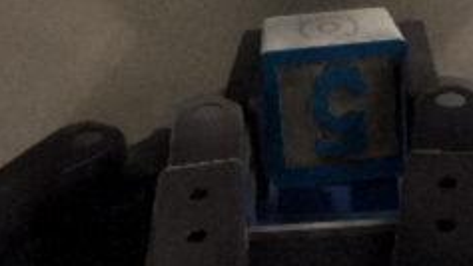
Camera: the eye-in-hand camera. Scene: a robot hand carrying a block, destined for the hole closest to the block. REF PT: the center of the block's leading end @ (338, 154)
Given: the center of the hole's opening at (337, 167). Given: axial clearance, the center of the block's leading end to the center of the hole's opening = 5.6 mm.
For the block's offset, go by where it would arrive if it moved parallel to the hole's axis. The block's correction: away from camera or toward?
Away from the camera.
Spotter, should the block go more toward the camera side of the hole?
No
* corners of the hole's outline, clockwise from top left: (274, 130), (398, 127), (410, 210), (265, 214)
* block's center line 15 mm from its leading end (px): (333, 91)
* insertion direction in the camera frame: [0.02, 0.87, 0.50]
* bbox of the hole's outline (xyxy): [265, 127, 410, 214]
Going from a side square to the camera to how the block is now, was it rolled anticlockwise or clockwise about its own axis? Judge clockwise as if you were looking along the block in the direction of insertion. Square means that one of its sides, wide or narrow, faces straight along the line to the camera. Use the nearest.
anticlockwise
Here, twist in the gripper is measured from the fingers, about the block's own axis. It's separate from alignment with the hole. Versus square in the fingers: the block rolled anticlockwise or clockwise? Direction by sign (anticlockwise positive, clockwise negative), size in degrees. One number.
+5
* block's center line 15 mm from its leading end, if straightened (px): (336, 98)
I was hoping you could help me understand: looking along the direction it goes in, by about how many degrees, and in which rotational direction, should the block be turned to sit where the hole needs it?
4° clockwise
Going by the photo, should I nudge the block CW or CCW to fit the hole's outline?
Nudge it 4° CW.
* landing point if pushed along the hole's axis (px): (339, 174)
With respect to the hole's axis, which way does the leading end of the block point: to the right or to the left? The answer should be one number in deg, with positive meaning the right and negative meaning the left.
+3
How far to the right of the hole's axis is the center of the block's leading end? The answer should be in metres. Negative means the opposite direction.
+0.0003
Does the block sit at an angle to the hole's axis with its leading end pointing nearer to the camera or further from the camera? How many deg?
13 degrees nearer
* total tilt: 13 degrees
